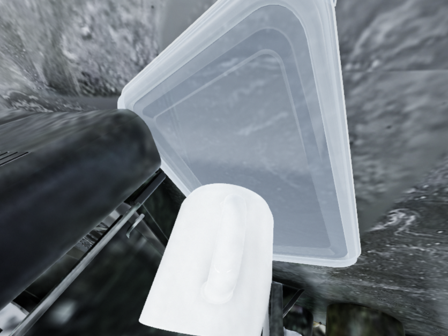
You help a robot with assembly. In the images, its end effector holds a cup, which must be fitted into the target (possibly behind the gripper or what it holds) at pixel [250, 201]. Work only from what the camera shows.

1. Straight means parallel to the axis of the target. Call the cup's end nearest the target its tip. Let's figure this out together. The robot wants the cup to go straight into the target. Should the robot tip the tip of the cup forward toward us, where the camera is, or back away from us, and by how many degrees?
Back away from us, 3.7 degrees.

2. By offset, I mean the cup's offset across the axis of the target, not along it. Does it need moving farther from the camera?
No.

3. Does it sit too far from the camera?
Yes.

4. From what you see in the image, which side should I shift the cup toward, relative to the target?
The right

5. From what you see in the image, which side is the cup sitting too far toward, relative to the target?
The left

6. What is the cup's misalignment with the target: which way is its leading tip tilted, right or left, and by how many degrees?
Left, 14.1 degrees

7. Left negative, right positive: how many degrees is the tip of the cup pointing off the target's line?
-14.1°
